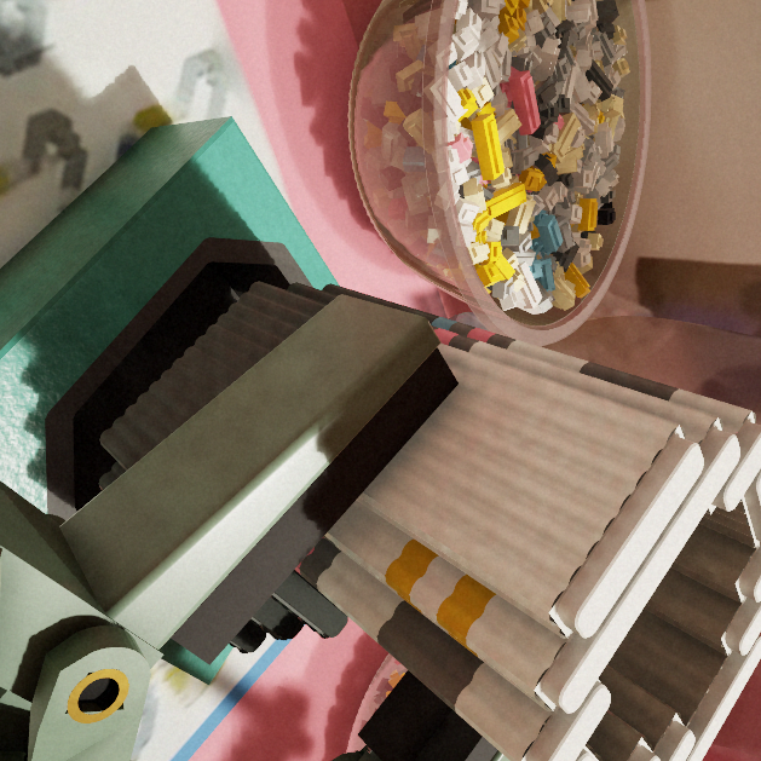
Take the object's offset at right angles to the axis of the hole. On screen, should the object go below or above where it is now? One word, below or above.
above
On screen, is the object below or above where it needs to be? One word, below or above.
below
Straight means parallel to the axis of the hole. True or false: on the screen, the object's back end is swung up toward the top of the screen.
False
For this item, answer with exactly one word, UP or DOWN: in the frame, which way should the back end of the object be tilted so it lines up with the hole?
UP
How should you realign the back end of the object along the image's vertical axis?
Tilt it up
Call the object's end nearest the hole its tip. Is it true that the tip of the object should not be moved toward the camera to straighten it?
No
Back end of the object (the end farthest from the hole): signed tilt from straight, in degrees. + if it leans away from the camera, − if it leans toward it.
-9°
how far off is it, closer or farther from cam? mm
closer, 0.9 mm
